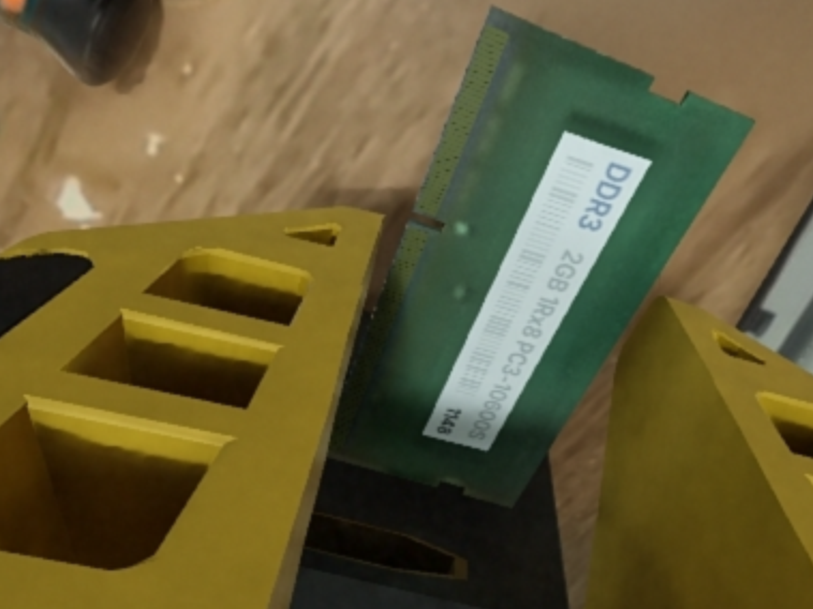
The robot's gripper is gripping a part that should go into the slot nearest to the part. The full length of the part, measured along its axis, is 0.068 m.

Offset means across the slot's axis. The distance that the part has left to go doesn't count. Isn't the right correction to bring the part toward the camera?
Yes

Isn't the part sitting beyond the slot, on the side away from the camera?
Yes

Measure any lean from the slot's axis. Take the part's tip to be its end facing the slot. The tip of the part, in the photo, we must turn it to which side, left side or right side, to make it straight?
right

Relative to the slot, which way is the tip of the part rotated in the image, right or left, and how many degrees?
Left, 3 degrees

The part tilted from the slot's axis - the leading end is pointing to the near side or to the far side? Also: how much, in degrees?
7° to the far side

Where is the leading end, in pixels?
[418, 479]

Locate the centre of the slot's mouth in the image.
[344, 538]

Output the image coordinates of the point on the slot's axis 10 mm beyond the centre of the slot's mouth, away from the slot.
[363, 489]

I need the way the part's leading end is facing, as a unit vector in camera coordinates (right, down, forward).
[-0.37, 0.78, 0.51]

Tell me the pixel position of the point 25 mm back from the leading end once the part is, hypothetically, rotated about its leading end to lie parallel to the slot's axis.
[473, 347]

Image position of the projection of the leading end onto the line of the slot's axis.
[361, 494]

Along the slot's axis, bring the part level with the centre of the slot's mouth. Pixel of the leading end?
[400, 521]
